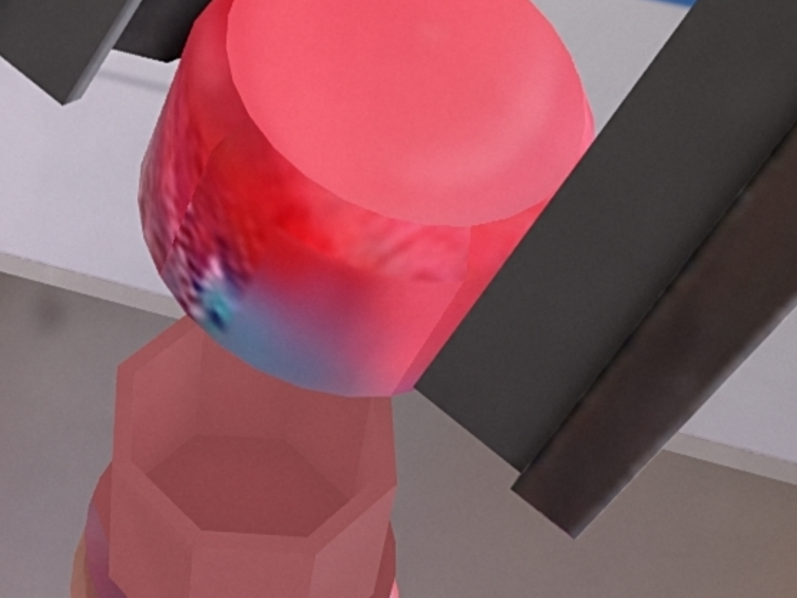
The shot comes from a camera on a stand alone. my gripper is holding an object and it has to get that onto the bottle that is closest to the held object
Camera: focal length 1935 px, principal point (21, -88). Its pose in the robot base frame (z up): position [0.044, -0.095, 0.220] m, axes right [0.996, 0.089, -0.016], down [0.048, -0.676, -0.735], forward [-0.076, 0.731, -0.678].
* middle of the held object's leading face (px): (325, 223)
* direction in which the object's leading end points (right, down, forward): [-0.16, 0.66, 0.74]
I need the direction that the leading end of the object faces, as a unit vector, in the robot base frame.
[-0.19, 0.08, -0.98]
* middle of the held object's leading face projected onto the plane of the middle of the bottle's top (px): (305, 365)
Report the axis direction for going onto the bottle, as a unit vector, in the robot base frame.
[0.00, 0.00, -1.00]
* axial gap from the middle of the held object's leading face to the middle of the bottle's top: 18.5 mm
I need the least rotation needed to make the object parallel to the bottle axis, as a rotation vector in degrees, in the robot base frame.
[-5, -11, 0]
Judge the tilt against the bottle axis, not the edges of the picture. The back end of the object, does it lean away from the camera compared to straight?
No
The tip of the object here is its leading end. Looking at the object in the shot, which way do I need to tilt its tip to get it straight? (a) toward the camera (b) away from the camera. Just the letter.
a
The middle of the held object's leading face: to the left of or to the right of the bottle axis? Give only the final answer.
right
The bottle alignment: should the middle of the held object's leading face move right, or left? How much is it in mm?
3.5 mm left
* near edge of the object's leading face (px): (303, 391)
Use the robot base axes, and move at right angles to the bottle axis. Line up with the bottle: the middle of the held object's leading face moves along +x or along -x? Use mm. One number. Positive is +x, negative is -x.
-4.2
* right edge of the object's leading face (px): (513, 274)
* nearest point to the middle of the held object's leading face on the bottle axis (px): (270, 282)
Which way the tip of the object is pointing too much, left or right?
It points too much to the left.
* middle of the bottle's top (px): (253, 423)
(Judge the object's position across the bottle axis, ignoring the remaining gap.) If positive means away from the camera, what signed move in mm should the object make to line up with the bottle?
-6.2 mm
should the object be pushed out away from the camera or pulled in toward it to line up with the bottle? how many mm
pulled in toward the camera, 6.2 mm
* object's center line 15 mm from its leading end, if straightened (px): (345, 88)
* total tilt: 12 deg
